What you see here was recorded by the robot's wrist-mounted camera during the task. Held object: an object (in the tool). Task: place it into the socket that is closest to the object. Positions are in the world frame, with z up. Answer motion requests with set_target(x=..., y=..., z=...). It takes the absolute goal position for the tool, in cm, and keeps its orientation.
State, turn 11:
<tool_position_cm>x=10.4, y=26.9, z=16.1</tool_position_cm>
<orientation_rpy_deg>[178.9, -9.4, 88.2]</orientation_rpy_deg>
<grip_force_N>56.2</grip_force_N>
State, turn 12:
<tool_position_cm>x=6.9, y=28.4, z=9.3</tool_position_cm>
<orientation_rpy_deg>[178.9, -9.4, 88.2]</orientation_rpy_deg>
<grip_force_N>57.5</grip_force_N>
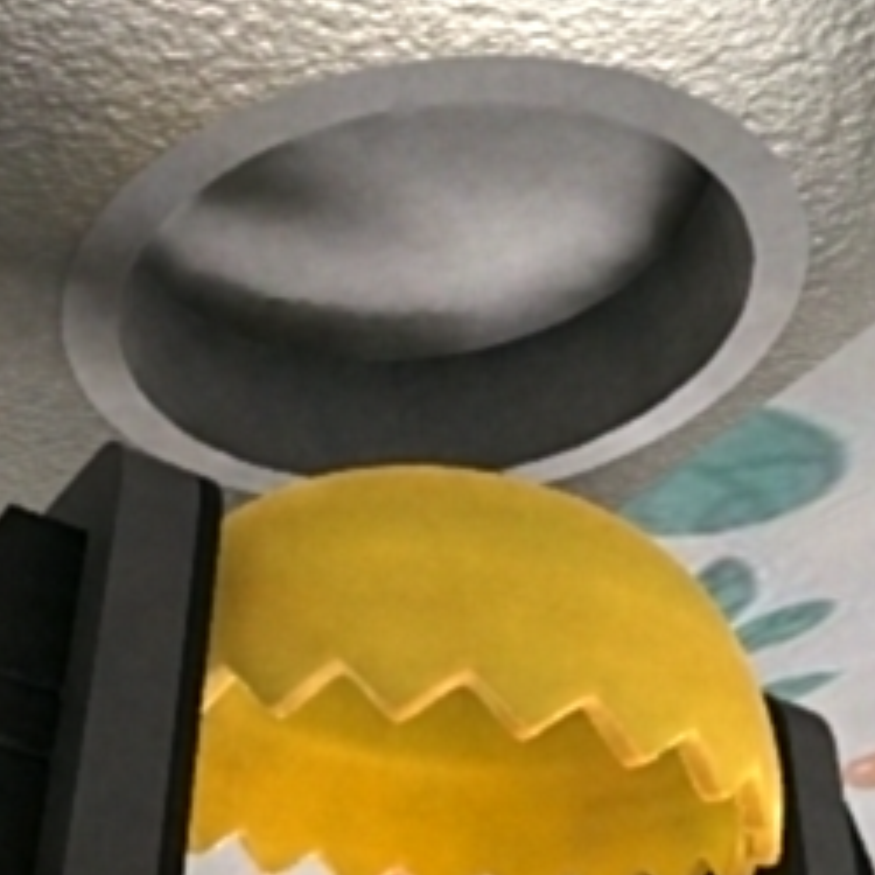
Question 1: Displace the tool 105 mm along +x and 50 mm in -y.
set_target(x=17.4, y=23.4, z=9.3)
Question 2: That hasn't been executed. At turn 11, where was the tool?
x=10.4, y=26.9, z=16.1
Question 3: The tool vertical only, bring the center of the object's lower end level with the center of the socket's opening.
set_target(x=6.9, y=28.4, z=7.7)
